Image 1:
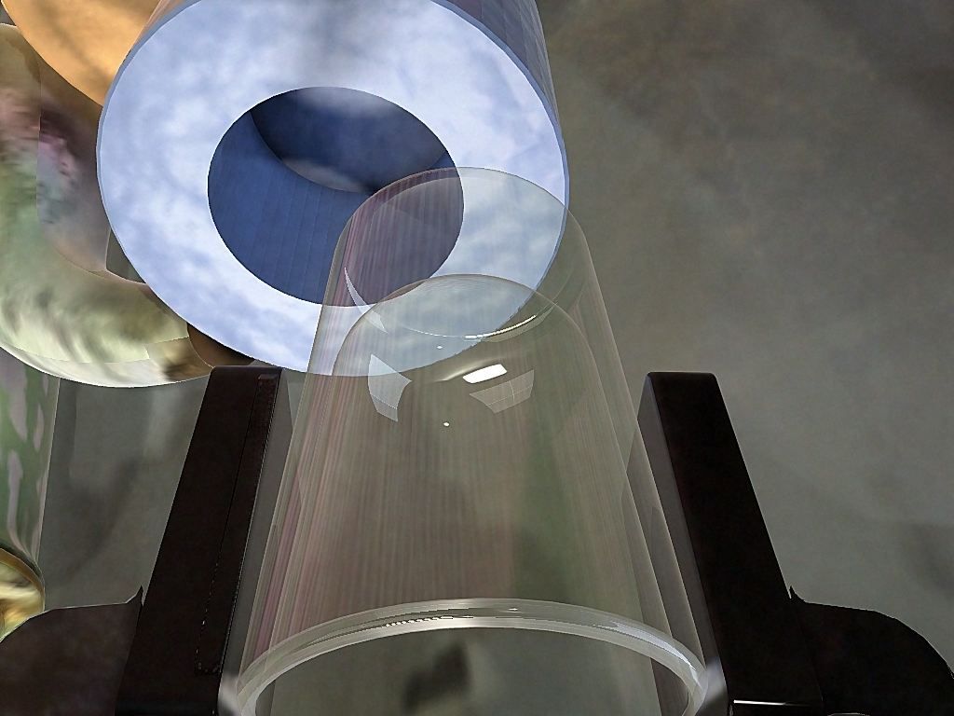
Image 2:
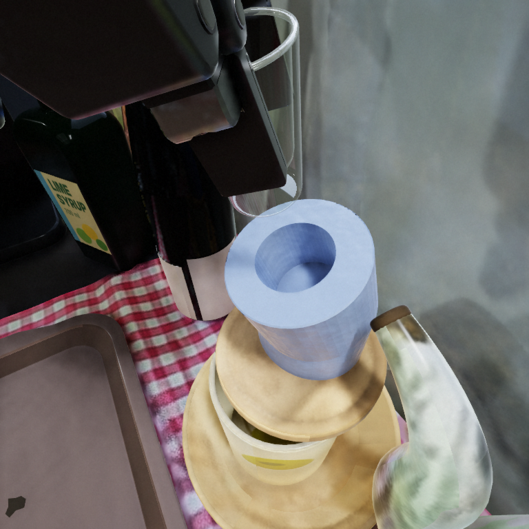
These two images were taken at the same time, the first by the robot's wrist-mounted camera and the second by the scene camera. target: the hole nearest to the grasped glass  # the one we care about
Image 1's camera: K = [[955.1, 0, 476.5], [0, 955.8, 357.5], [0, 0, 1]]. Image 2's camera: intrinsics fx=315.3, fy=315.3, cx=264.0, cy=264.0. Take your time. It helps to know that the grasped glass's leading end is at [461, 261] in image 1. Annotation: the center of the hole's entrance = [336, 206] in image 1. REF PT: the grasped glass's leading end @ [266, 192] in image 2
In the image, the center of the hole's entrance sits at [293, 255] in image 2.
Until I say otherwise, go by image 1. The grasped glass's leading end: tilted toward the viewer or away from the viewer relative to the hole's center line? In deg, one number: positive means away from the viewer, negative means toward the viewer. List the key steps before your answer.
Leading end at [461, 261]
50 mm back along its center line: [471, 656]
If it were straight, that would be at [468, 619]
The difference has a component of 41.2 px away from the viewer
At about 6.91 px/mm, that's 41.2 / 6.91 = 6.0 mm
Its back end leans asin(6.0 / 50) = 7° that way, so its leading end points toward the viewer
Final answer: -7

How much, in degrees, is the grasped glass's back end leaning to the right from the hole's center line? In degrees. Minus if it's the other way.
1

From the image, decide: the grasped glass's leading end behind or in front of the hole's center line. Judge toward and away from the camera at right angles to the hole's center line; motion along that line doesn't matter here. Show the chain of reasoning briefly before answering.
Image 1: leading end at [461, 261], hole at [336, 206]
Image 2: leading end at [266, 192], hole at [293, 255]
Let g be the gap along the axis, d the offset away from image 1's camera, and s the offset to the right in image 1
s ≈ 16.7 mm
In image 1 it looks 3.7 mm out along the axis: 0.54 g + 0.84 d - 0.09 s = 3.7
In image 2 it looks 28.6 mm out along the axis: 0.6 g - 0.36 d + 0.71 s = 28.6
Solving: g = 22.8 mm, d = -8.5 mm
Final answer: in front

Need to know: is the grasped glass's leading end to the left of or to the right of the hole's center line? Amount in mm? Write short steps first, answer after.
Leading end at [461, 261], hole at [336, 206]
Gap along the axis ≈ 22.8 mm
Pushed straight in, it lands at [460, 166]
Its miss has a component of 119.8 px to the right
Scale that way ≈ 7.16 px/mm
Offset = 119.8 / 7.16 = 16.7 mm
Final answer: 16.7 mm right

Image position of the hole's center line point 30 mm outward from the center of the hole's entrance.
[314, 341]

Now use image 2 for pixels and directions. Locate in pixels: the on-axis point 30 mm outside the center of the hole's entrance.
[273, 209]

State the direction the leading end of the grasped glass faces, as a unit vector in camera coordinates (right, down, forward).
[0.20, 0.54, 0.82]

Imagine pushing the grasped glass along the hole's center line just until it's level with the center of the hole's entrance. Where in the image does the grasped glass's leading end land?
[281, 226]

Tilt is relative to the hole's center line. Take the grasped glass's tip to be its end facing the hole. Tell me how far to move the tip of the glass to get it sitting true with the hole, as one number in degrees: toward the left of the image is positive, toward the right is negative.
-7°

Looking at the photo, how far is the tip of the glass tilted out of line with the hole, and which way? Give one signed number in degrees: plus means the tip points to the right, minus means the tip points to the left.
-7°
